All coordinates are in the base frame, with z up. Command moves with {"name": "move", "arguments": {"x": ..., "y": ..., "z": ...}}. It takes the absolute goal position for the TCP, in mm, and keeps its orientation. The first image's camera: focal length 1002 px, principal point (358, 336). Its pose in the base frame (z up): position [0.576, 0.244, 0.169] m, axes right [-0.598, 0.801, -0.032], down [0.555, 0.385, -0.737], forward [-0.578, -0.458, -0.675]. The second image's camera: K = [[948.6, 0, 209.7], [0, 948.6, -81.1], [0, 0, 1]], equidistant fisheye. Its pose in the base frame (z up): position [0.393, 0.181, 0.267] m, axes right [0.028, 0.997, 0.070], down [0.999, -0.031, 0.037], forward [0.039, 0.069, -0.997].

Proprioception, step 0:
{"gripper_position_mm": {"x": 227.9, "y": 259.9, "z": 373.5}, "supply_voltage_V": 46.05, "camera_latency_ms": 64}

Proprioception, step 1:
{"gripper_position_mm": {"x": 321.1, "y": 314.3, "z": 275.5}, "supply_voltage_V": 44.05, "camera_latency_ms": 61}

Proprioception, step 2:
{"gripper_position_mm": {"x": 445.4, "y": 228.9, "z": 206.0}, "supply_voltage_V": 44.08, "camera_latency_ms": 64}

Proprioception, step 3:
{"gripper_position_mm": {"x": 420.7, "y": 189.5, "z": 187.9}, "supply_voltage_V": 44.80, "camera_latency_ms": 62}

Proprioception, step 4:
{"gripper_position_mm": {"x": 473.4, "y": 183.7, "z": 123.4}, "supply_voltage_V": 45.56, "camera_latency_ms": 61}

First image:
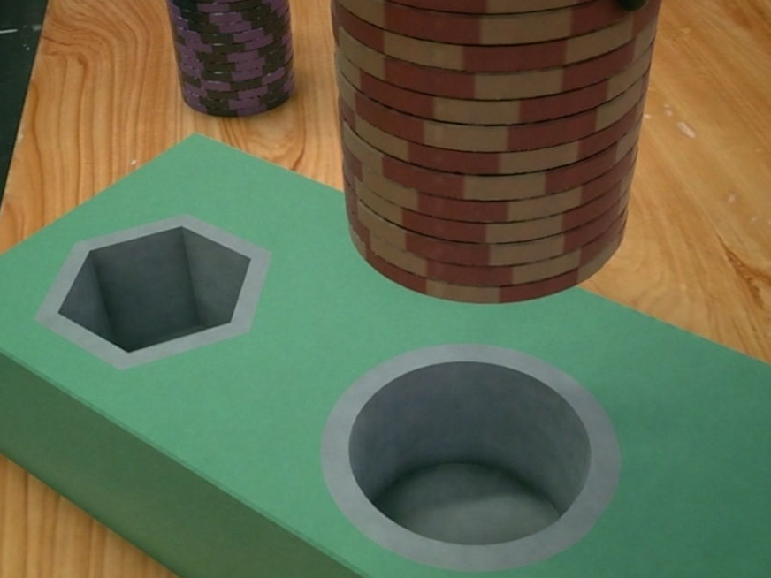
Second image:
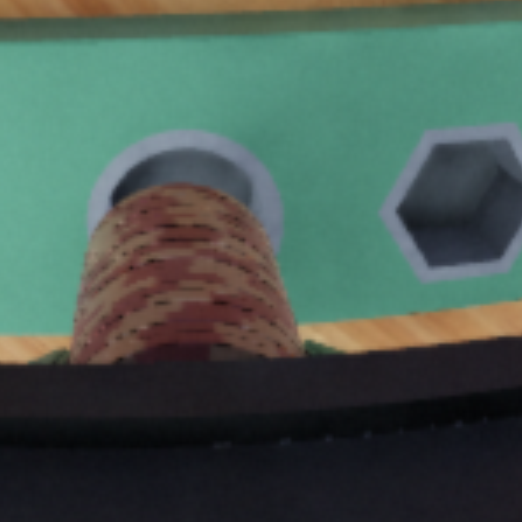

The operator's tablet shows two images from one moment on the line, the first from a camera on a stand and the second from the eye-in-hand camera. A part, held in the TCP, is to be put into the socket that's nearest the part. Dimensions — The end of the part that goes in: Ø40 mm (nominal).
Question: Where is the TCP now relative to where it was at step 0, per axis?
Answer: {"x": 245.5, "y": -76.2, "z": -250.1}

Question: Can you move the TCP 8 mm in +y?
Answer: {"name": "move", "arguments": {"x": 473.4, "y": 191.7, "z": 123.4}}
